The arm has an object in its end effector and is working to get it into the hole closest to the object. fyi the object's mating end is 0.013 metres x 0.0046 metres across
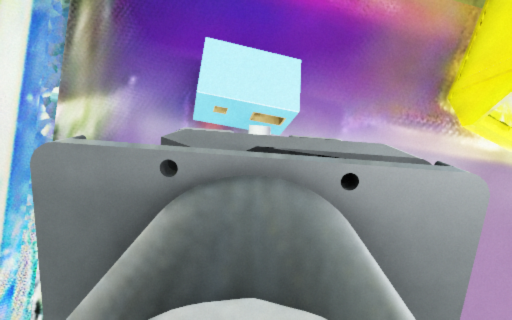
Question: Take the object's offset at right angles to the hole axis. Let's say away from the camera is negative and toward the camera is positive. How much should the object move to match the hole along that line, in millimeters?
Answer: -2 mm
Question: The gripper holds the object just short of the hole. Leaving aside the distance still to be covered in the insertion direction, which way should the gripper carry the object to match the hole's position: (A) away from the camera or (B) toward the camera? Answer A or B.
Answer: A
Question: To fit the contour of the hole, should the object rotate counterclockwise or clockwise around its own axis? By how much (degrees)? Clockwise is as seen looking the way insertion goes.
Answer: Clockwise, 11.9°
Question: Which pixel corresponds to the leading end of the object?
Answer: (259, 127)
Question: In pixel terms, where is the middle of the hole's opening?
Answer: (267, 119)
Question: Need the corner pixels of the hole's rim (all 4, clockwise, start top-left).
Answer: (254, 112), (284, 118), (279, 125), (250, 119)
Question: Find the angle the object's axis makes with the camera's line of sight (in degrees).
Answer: 68.2°
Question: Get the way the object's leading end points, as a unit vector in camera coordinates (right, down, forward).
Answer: [0.07, -0.96, 0.27]
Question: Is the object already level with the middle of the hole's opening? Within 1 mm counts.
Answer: No
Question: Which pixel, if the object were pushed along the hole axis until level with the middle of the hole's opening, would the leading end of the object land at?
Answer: (260, 116)
